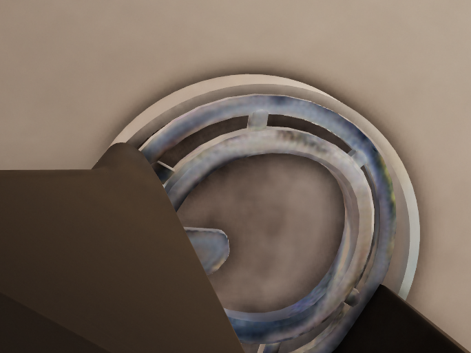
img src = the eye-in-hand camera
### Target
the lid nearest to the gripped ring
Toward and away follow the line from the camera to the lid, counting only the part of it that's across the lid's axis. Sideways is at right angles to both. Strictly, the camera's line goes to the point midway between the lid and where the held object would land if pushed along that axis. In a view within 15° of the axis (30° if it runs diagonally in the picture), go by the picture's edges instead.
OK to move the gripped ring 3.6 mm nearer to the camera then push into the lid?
No. That move goes the wrong way. Swing the gripped ring's tail end 5° to the left and 4° further from the camera, pivoting on its leading end. Move the gripped ring 3.6 mm further from the camera. Then push it straight in.
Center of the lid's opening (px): [256, 255]
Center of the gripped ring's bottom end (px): [254, 242]
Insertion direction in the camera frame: [-0.27, -0.19, 0.94]
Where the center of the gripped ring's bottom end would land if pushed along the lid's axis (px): [249, 231]
